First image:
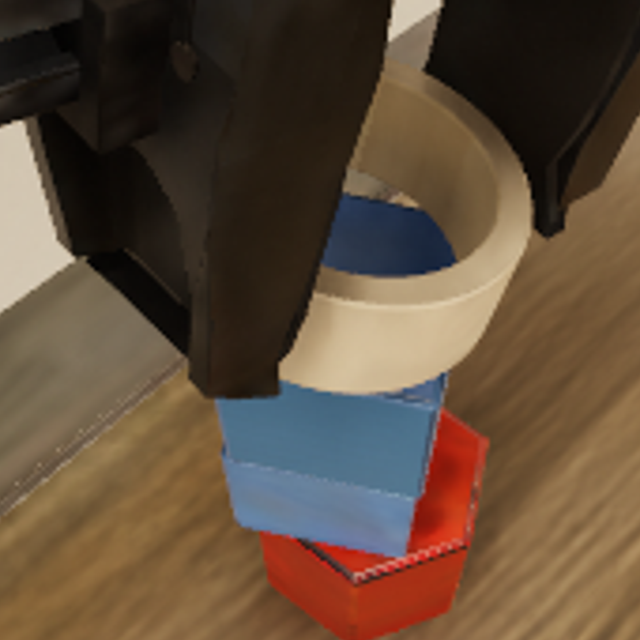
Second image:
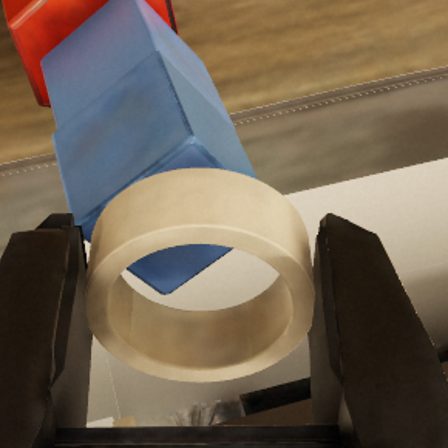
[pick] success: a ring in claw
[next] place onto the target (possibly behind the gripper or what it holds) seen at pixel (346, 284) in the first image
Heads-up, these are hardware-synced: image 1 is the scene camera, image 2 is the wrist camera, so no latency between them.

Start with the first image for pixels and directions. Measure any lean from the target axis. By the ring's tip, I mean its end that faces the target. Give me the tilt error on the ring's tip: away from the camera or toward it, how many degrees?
Toward the camera, 9°
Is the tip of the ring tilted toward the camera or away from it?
toward
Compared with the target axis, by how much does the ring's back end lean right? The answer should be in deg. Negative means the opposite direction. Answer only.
12
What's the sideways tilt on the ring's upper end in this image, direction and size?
Right, 12°
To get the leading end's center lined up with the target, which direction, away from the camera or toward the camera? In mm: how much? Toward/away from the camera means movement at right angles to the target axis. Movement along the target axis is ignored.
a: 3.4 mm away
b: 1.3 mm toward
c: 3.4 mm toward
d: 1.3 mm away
d
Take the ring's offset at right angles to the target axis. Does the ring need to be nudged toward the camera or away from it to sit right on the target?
Away from it
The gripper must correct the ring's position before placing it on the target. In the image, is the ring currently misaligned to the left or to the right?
To the left
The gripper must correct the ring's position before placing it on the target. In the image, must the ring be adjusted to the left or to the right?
To the right
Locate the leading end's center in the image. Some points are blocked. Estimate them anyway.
(330, 258)
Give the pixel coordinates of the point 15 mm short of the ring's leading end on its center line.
(358, 164)
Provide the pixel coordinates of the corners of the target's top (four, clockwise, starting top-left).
(261, 170), (481, 217), (439, 410), (198, 359)
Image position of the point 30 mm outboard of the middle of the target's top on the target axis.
(349, 121)
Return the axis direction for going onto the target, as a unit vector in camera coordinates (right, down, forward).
[-0.10, 0.42, 0.90]
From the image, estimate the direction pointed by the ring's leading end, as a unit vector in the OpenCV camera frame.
[-0.29, 0.54, 0.79]
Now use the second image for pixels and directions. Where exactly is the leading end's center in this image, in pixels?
(200, 251)
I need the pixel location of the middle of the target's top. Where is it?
(178, 225)
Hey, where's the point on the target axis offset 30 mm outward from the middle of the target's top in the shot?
(220, 343)
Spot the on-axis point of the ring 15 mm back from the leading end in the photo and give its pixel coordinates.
(200, 311)
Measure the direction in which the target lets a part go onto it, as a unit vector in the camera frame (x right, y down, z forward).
[-0.26, -0.69, 0.67]
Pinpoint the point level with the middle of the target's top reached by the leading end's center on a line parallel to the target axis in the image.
(190, 224)
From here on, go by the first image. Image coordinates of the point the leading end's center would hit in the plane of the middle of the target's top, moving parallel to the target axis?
(331, 293)
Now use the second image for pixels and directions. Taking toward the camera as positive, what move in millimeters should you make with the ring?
0.8 mm
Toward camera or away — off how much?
0.8 mm away from the camera.
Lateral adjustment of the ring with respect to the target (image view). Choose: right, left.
Left
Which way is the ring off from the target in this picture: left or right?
right
